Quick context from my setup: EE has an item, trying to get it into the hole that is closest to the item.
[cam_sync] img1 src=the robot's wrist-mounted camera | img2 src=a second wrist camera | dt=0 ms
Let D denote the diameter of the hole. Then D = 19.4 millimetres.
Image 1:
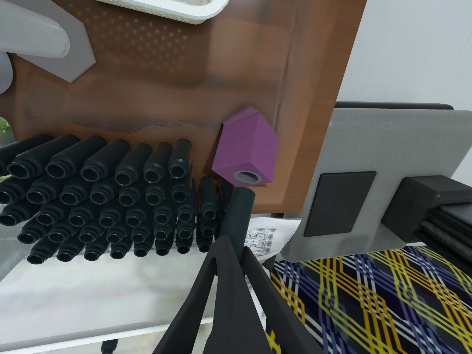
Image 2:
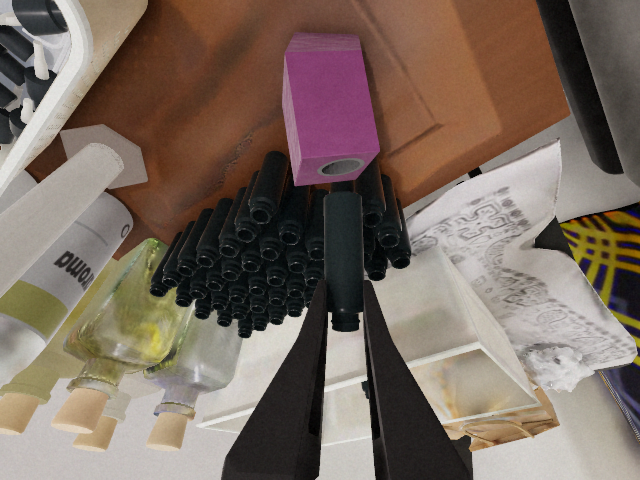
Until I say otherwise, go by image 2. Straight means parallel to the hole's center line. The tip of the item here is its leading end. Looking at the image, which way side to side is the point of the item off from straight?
Right

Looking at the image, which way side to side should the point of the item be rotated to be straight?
Left

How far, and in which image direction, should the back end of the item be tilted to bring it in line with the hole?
8° to the right

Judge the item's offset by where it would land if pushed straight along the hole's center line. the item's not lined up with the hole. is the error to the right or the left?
to the left

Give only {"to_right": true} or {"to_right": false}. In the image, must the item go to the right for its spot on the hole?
{"to_right": true}

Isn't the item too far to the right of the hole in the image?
No

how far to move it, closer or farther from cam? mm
farther, 2.2 mm

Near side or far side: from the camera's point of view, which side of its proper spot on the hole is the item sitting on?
Near side

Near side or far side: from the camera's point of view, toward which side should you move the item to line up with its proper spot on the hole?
Far side

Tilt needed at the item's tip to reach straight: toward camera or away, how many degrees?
Toward, 4°

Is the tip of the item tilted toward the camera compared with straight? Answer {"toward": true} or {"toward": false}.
{"toward": false}
